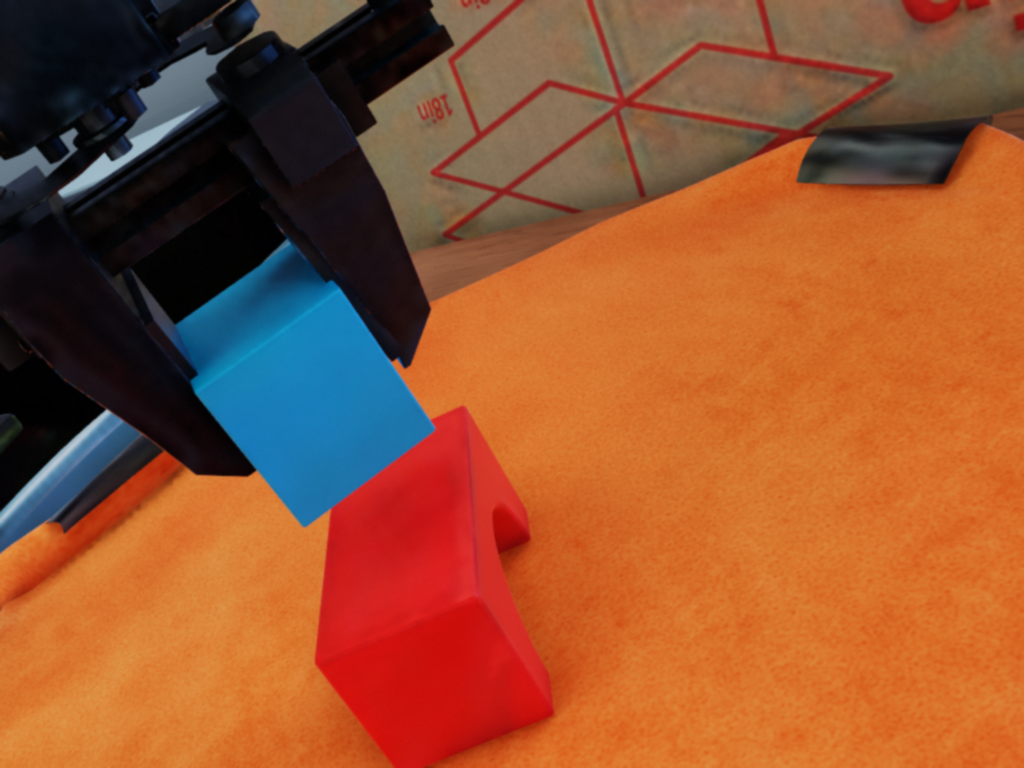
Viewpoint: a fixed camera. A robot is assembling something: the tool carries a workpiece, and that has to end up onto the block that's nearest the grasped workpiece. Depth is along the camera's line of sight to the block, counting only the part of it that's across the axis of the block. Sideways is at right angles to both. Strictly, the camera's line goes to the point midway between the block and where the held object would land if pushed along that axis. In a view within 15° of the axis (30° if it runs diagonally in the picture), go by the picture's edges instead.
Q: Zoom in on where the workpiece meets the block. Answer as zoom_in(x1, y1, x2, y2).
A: zoom_in(160, 148, 780, 768)
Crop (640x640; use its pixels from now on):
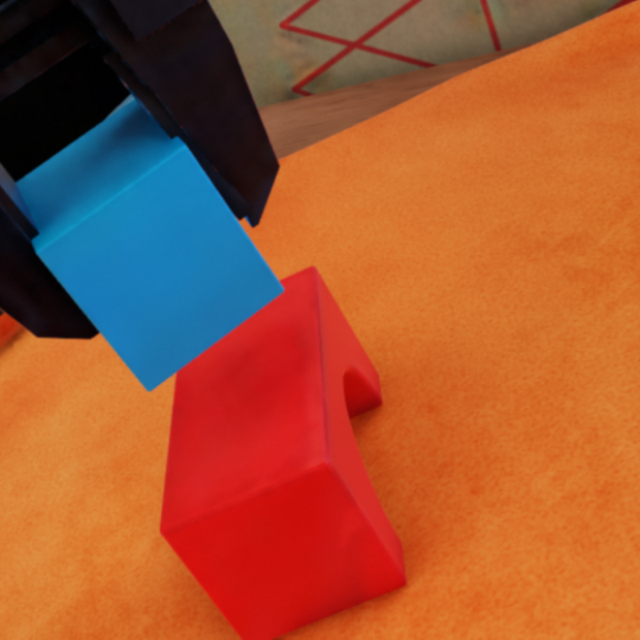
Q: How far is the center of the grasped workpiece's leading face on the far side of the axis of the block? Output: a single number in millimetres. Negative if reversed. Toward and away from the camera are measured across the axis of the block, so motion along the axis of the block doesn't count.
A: 0
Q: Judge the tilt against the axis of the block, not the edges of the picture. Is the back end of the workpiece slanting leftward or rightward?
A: It slants leftward.
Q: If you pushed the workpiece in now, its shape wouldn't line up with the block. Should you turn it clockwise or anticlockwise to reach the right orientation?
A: Turn it clockwise.
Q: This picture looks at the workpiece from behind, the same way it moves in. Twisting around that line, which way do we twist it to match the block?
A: Clockwise.
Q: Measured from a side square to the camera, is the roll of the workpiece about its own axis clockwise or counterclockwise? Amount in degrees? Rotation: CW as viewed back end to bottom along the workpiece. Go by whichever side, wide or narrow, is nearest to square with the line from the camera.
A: clockwise, 1°
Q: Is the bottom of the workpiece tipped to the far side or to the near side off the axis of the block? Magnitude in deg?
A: far side, 1°
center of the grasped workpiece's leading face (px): (193, 305)
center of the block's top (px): (244, 382)
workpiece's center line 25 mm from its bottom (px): (107, 189)
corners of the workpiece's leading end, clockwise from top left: (108, 315), (231, 227), (288, 293), (149, 394)
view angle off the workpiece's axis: 62°
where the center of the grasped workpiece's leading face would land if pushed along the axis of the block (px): (244, 382)
